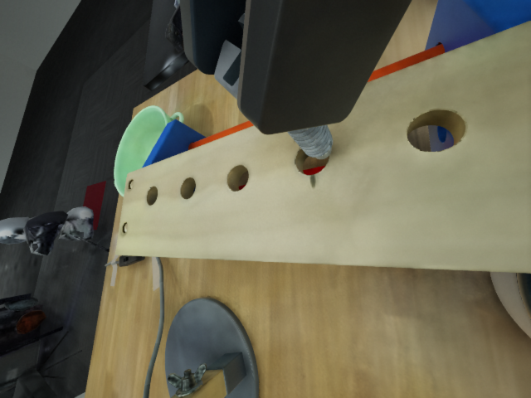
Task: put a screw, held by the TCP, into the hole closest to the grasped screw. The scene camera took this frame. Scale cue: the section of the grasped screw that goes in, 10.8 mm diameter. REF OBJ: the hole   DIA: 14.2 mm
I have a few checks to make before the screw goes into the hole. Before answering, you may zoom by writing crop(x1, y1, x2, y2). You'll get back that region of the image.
crop(270, 120, 390, 240)
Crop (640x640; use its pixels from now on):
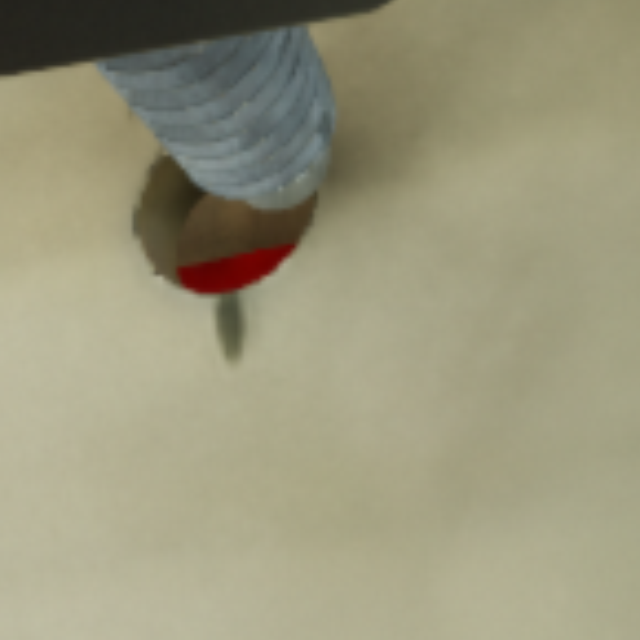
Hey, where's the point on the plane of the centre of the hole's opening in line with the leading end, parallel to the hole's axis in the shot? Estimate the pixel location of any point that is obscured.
[287, 176]
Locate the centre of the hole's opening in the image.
[220, 205]
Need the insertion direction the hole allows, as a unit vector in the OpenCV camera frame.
[0.50, 0.17, 0.85]
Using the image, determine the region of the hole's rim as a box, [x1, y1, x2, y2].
[137, 120, 311, 292]
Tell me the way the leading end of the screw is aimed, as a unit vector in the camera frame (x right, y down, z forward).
[0.49, 0.14, 0.86]
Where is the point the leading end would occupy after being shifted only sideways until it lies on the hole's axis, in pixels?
[213, 196]
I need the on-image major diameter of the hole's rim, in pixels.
188 px
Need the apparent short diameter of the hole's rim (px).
158 px
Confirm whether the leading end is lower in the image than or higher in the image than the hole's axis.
Higher
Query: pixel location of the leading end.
[281, 166]
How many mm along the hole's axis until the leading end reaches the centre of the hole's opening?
2 mm
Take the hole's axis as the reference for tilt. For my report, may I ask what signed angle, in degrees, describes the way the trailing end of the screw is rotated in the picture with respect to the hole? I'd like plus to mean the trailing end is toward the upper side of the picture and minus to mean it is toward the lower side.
-2°
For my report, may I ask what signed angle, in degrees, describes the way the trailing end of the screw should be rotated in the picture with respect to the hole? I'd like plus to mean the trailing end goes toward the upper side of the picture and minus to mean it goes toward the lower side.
+2°
